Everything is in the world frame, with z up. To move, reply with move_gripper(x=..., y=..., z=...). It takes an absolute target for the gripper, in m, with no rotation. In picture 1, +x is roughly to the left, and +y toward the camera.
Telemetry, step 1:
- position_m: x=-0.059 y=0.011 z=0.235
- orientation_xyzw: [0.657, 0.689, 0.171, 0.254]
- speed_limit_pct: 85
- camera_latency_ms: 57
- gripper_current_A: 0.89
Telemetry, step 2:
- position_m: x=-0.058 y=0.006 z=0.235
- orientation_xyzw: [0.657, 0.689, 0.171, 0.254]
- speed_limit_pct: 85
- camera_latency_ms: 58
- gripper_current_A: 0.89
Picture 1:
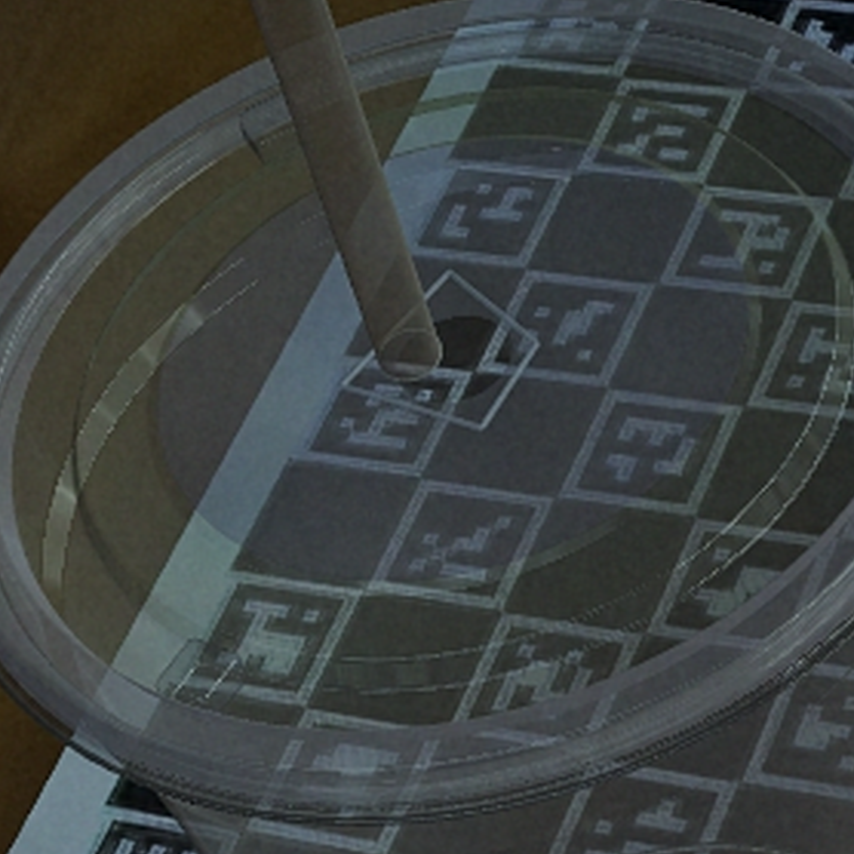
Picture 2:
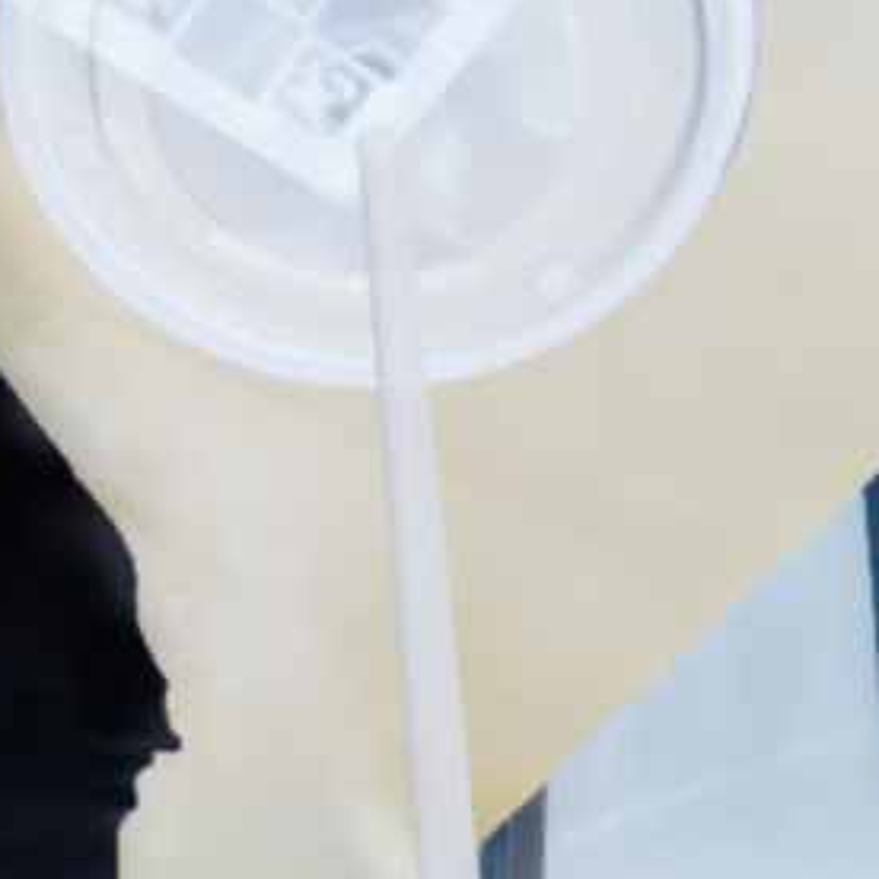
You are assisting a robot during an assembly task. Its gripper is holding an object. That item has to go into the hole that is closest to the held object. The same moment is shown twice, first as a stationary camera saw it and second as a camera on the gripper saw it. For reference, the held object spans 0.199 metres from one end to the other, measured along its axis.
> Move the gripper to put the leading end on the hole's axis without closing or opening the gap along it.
move_gripper(x=-0.060, y=0.002, z=0.235)
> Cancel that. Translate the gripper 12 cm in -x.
move_gripper(x=-0.178, y=0.006, z=0.235)
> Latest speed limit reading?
85%
